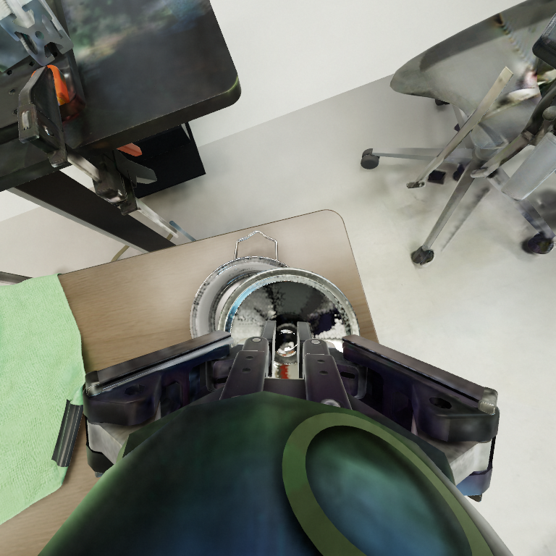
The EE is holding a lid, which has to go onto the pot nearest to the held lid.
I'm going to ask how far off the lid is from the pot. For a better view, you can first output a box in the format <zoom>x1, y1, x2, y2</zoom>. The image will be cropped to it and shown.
<zoom>150, 180, 480, 510</zoom>
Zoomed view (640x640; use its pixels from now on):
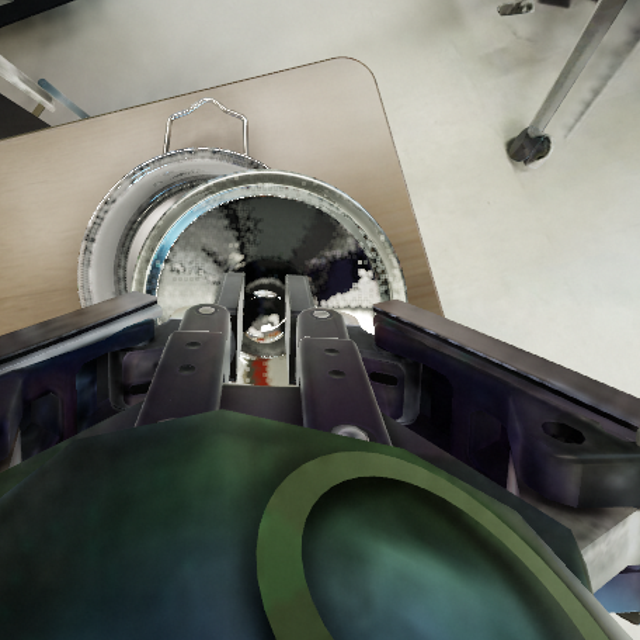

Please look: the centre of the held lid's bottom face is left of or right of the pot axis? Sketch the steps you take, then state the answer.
Leading end at [265, 305], pot at [198, 268]
Gap along the axis ≈ 12.6 mm
Pushed straight on, it lands at [267, 303]
Its miss has a component of 69.3 px right
Scale that way ≈ 2.53 px/mm
Offset = 69.3 / 2.53 = 27.4 mm
Answer: right

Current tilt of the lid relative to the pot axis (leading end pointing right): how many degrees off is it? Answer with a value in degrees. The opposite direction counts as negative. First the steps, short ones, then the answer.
Leading end at [265, 305]
10 mm back along its center line: [264, 315]
If it were straight, that would be at [264, 307]
The difference has a component of 0.5 px left
At about 2.91 px/mm, that's 0.5 / 2.91 = 0.2 mm
Its tail end leans asin(0.2 / 10) = 1° that way, so its leading end points right
Answer: +1

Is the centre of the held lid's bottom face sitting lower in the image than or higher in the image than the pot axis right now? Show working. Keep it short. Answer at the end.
Leading end at [265, 305], pot at [198, 268]
Gap along the axis ≈ 12.6 mm
Pushed straight on, it lands at [267, 303]
Its miss has a component of 35.3 px down in the image
Scale that way ≈ 2.6 px/mm
Offset = 35.3 / 2.6 = 13.6 mm
Answer: lower

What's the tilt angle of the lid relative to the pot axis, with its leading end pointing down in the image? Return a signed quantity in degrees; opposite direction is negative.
-16

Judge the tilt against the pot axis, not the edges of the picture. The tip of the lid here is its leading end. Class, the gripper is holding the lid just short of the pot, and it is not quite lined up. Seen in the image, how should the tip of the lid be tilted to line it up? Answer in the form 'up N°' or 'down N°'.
down 16°
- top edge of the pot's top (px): [200, 146]
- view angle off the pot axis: 10°
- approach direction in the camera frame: [0.08, 0.17, 0.98]
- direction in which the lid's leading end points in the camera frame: [0.09, -0.10, 0.99]
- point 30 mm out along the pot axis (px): [182, 266]
